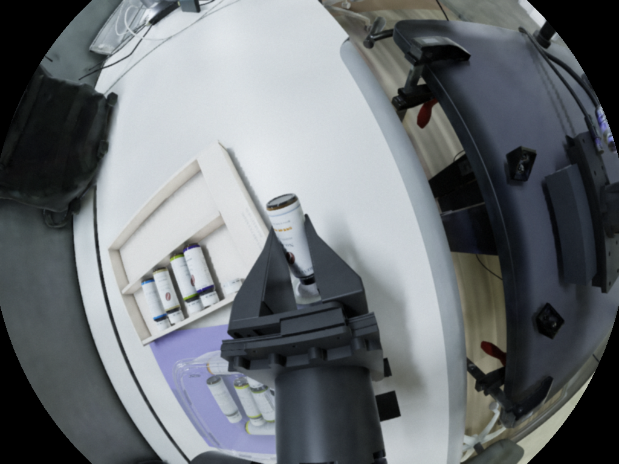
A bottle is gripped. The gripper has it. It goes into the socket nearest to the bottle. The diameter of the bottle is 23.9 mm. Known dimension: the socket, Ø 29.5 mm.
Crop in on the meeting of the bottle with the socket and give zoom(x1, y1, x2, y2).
zoom(240, 170, 410, 340)
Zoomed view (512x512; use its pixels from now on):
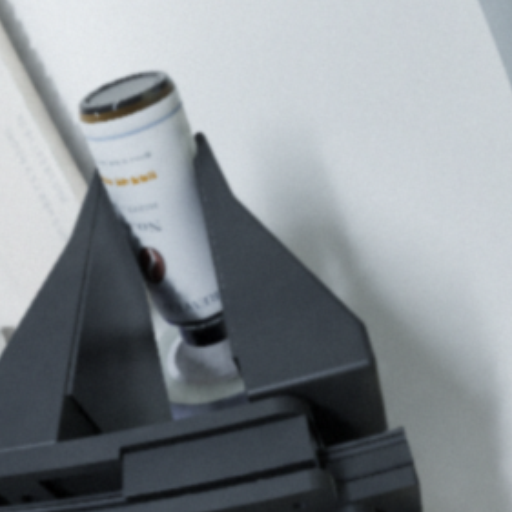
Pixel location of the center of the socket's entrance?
(221, 342)
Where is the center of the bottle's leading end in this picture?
(210, 325)
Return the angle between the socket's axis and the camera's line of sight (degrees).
55.2°
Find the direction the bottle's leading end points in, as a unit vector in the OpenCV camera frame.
[0.29, 0.86, 0.41]
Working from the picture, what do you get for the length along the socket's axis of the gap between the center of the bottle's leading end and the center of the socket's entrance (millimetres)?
10.1 mm
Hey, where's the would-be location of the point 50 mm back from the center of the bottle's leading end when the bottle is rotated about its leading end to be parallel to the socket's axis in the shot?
(128, 170)
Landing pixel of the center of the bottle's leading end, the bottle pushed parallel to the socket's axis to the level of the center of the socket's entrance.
(224, 351)
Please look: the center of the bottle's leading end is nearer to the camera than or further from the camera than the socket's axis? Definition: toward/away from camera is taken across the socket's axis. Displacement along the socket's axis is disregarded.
nearer
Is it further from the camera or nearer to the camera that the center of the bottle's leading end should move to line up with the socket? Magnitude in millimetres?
further, 4.7 mm
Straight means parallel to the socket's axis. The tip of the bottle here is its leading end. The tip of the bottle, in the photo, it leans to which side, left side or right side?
left
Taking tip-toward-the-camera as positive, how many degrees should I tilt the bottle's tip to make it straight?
3.0 degrees
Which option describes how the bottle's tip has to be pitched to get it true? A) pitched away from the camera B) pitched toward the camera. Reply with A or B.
B
